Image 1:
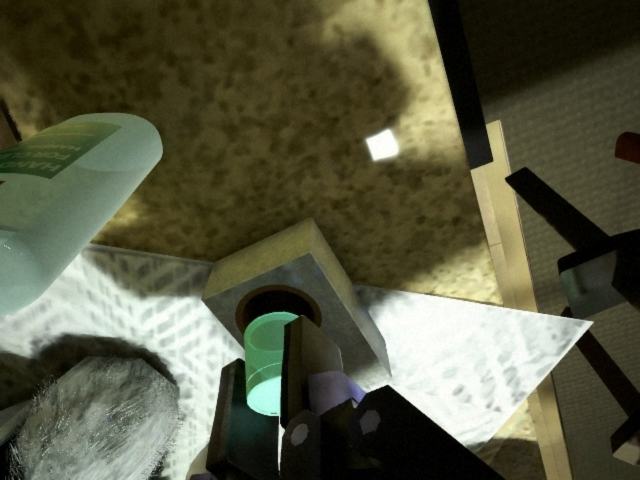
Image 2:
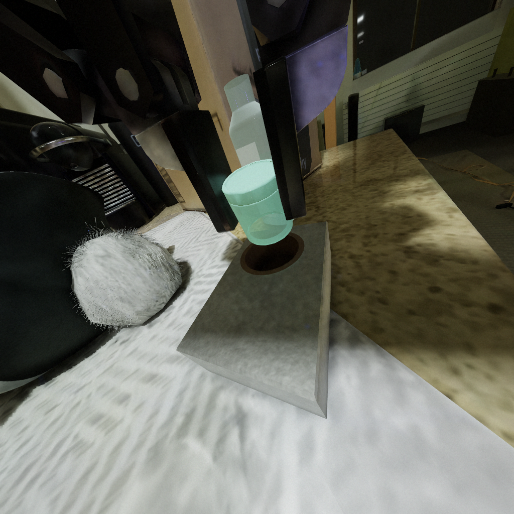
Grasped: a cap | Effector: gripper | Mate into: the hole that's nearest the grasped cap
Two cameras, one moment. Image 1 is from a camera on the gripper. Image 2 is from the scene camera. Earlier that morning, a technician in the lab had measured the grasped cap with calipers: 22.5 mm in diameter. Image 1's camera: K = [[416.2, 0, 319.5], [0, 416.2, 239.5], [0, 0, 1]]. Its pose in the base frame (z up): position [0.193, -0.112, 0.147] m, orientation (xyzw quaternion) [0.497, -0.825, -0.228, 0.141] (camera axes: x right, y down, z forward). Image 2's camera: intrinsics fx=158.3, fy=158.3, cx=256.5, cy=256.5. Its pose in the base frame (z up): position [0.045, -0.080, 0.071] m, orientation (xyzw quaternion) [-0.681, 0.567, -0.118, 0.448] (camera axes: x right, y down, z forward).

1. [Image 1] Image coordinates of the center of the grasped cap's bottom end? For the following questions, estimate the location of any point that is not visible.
[276, 332]
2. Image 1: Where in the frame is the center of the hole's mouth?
[278, 319]
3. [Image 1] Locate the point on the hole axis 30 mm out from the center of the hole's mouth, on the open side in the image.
[271, 382]
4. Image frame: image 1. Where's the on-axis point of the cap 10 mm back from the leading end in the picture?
[278, 355]
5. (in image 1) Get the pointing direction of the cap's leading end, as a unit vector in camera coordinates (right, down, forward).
[-0.17, -0.62, 0.77]
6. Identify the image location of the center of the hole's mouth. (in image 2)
[270, 250]
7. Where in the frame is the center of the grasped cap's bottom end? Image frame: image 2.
[268, 227]
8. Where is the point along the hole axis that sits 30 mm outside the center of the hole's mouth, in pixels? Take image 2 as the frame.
[247, 192]
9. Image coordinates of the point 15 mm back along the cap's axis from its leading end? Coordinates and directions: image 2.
[258, 200]
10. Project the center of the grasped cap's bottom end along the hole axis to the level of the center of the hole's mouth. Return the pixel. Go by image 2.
[275, 246]
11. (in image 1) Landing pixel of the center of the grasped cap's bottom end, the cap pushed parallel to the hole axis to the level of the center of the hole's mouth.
[278, 311]
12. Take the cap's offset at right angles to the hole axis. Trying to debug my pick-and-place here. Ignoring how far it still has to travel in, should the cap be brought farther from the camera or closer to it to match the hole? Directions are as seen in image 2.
Closer
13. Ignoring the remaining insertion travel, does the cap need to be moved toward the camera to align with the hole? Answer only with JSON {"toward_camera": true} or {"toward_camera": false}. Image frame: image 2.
{"toward_camera": true}
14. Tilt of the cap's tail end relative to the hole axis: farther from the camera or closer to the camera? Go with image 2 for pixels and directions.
closer
